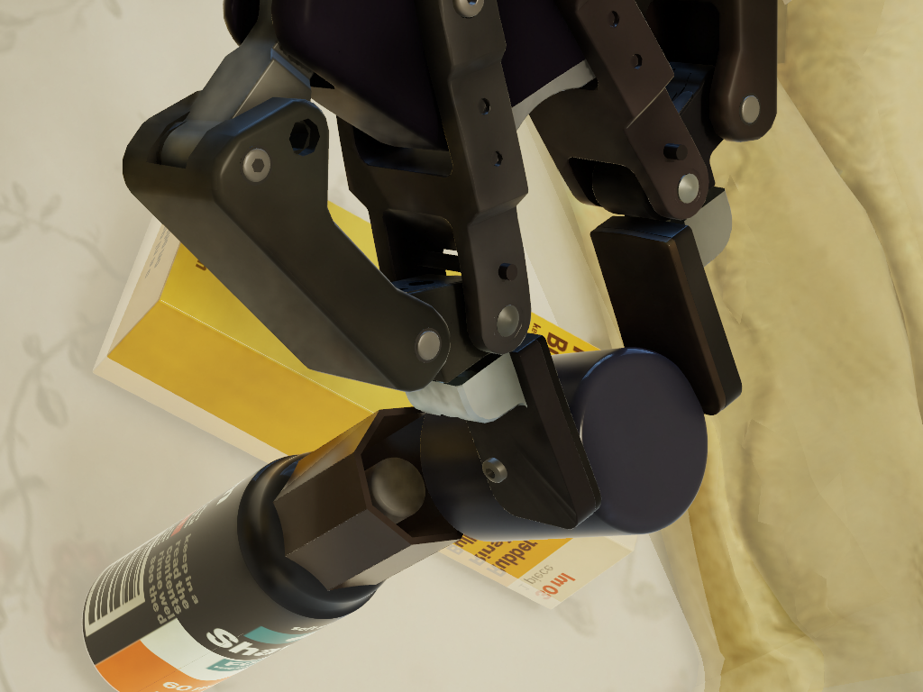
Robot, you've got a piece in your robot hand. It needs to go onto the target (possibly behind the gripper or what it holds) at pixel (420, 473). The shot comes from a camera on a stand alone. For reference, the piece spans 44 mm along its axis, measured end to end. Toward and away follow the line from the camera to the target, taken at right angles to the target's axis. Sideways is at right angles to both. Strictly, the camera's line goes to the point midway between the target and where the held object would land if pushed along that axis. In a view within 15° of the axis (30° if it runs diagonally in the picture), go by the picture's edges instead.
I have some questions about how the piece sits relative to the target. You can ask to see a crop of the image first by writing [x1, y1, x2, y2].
[190, 162, 720, 692]
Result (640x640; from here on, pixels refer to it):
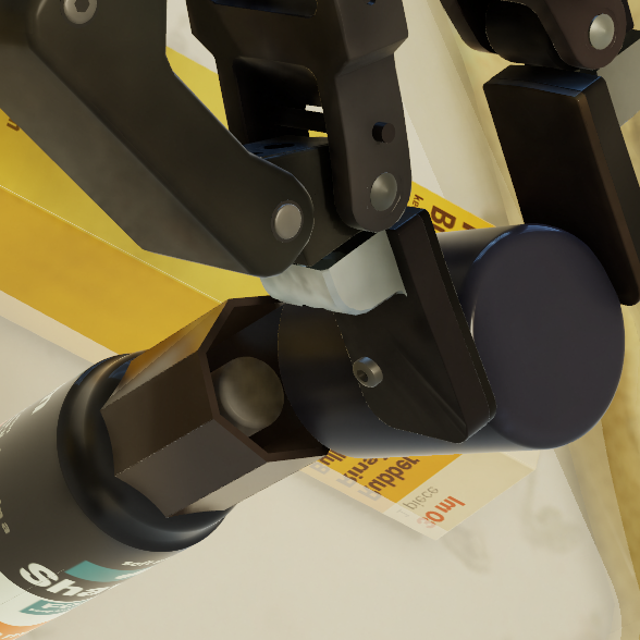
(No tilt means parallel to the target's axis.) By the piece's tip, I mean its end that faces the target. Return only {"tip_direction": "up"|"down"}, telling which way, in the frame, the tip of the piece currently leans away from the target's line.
{"tip_direction": "up"}
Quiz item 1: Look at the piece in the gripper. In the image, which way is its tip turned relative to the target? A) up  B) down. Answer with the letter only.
A
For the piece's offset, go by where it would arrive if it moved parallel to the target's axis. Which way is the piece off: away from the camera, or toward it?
away
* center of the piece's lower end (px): (362,349)
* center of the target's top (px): (277,376)
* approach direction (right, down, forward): [-0.51, 0.32, 0.80]
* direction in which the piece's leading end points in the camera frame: [-0.63, 0.08, 0.77]
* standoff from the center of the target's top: 5.1 mm
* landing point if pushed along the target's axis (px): (345,359)
